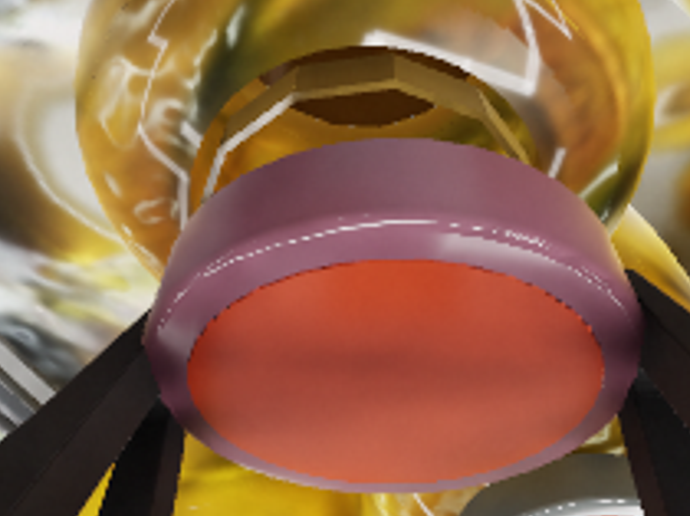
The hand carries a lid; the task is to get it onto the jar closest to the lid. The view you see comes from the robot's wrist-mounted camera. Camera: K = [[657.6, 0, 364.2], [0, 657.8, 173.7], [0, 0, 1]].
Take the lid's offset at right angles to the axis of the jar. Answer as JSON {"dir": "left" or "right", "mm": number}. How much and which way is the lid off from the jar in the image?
{"dir": "right", "mm": 3}

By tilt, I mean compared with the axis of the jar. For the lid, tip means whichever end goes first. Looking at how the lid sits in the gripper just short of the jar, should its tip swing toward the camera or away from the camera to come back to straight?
Its tip should swing 10° away from the camera.

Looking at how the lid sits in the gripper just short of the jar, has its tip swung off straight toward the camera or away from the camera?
Its tip has swung 10° toward the camera.

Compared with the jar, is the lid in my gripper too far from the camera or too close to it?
It's too far from the camera.

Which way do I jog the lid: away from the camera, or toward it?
toward
